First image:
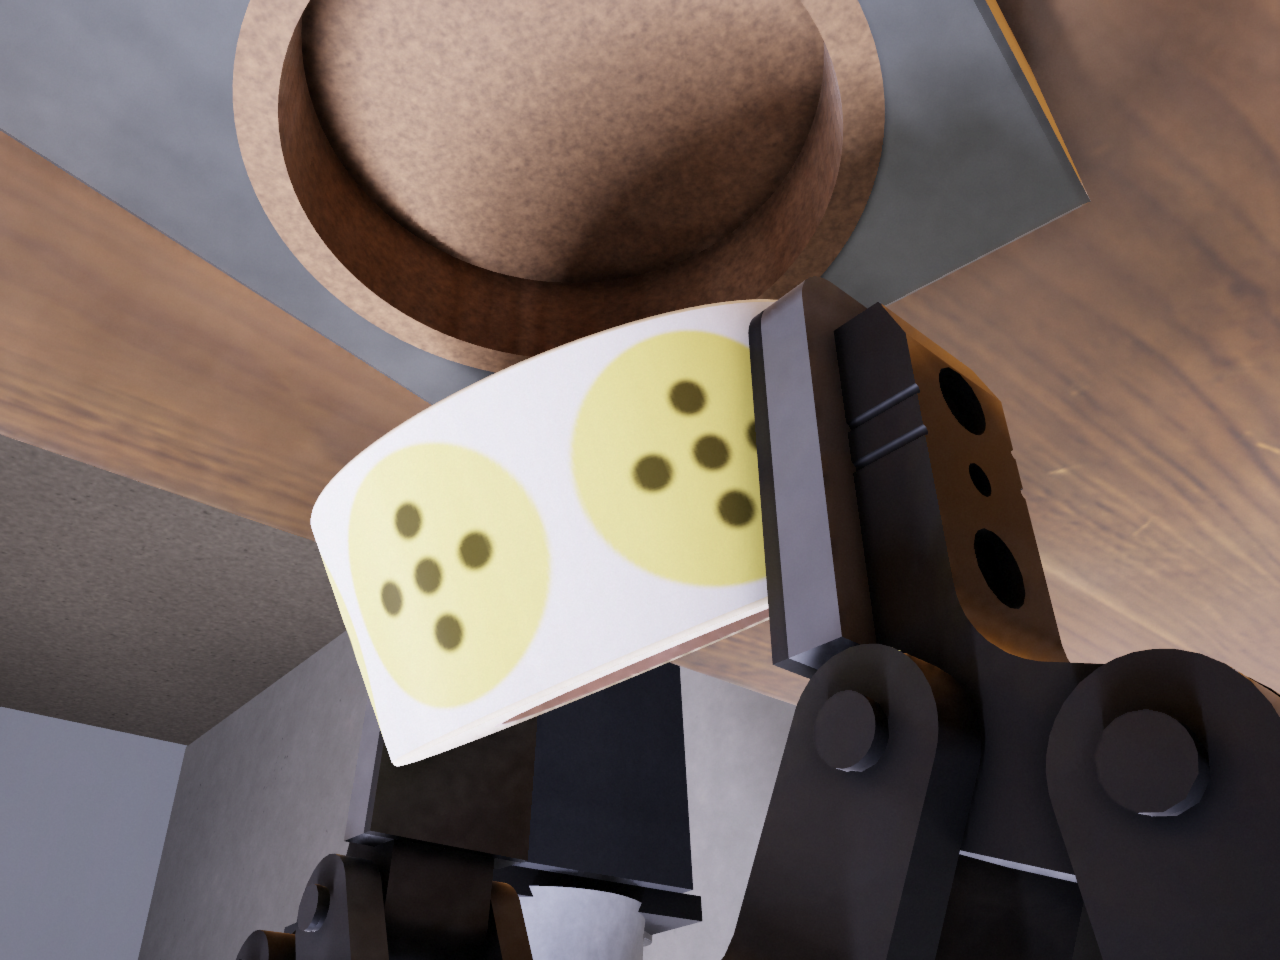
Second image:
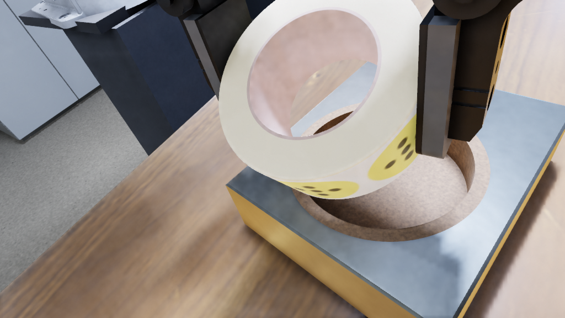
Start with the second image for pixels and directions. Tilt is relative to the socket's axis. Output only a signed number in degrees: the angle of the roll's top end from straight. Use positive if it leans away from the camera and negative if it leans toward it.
-26

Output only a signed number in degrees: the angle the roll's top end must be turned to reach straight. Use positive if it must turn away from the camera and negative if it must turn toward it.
26

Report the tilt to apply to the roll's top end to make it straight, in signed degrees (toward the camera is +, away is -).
-26°

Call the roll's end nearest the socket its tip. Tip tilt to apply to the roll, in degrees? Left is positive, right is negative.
+14°

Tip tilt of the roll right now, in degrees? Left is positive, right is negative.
-14°

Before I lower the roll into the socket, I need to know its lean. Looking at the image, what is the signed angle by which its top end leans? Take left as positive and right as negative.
14°

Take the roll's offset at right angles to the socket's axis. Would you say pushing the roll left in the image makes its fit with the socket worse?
Yes

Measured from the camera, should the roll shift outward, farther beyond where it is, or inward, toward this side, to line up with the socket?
Outward

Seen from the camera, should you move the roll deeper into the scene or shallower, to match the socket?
Deeper

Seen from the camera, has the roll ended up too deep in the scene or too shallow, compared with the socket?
Too shallow
